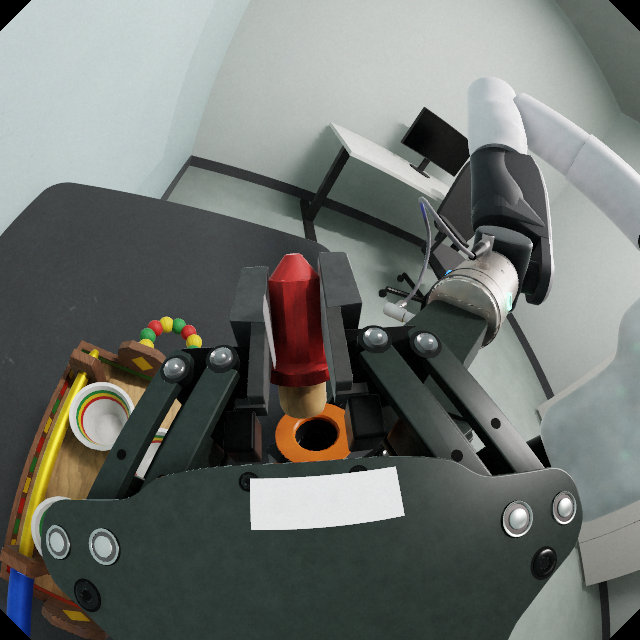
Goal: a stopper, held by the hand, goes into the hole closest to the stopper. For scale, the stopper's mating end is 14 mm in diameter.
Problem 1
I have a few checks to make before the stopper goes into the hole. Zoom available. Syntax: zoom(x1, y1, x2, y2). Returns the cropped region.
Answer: zoom(170, 210, 470, 510)
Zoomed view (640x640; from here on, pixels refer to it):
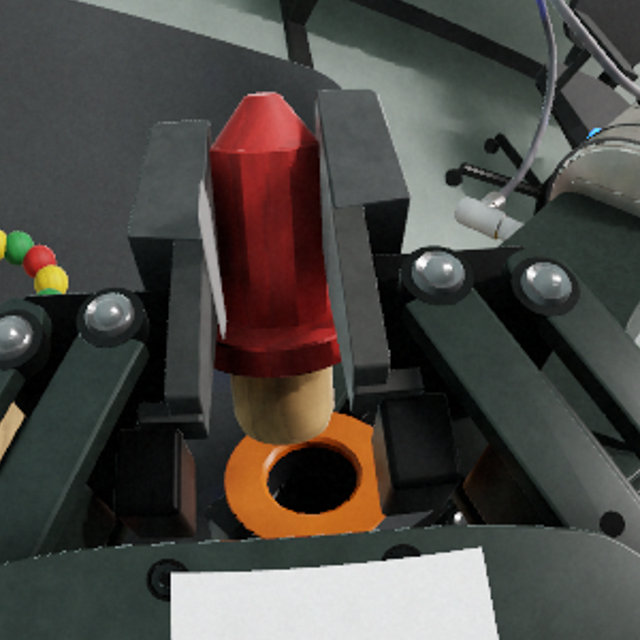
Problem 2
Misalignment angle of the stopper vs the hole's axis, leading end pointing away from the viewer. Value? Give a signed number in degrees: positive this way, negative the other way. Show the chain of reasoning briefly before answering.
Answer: If it were straight, the stopper would be seen about 41° from end-on
It's seen about 56° from end-on
Its back end leans 56 - 41 = 15° away from the viewer, so its leading end points toward the viewer
So: -15
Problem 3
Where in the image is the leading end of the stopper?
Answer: (285, 421)
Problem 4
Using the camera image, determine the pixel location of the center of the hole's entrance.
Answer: (311, 474)
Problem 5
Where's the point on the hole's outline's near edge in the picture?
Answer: (316, 512)
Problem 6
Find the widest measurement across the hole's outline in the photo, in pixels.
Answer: 95 px
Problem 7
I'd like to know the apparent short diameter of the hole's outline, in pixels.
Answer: 74 px
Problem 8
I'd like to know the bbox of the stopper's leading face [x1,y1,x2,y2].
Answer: [238, 397, 331, 448]
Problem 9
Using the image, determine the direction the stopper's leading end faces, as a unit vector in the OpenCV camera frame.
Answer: [0.04, 0.95, 0.29]
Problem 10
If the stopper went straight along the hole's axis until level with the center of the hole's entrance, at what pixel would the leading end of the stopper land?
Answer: (291, 475)
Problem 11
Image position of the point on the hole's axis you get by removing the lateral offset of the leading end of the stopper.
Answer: (306, 419)
